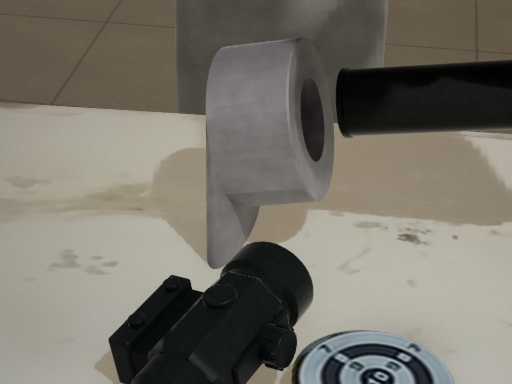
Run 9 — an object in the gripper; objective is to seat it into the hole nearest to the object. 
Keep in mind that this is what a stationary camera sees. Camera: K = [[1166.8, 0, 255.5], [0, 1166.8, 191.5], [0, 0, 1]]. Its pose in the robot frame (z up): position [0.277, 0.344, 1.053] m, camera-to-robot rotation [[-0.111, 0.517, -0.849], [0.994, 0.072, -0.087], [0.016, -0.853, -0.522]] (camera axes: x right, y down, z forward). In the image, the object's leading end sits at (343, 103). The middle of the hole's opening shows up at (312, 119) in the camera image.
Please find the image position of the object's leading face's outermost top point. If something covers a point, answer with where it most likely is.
(341, 68)
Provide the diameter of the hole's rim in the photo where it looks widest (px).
85 px
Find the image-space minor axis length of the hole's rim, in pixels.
23 px
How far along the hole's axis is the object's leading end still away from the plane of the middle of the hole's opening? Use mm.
10.2 mm
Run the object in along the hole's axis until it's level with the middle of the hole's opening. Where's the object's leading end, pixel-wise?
(313, 106)
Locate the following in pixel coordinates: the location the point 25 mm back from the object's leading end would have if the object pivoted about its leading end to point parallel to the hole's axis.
(418, 95)
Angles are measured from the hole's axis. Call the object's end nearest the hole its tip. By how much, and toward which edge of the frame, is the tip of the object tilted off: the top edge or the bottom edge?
3° toward the top edge
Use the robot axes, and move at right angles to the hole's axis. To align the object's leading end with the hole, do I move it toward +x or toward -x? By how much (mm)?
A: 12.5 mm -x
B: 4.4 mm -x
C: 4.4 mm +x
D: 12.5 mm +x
C
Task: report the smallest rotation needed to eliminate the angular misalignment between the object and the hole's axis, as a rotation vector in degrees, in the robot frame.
[2, -1, 1]
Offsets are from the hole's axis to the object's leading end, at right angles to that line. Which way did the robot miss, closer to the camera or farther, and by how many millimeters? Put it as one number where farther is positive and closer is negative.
+2.7 mm
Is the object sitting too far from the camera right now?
Yes
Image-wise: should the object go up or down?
Down
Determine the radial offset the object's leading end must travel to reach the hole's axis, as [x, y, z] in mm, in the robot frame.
[4.4, 0.1, -2.6]
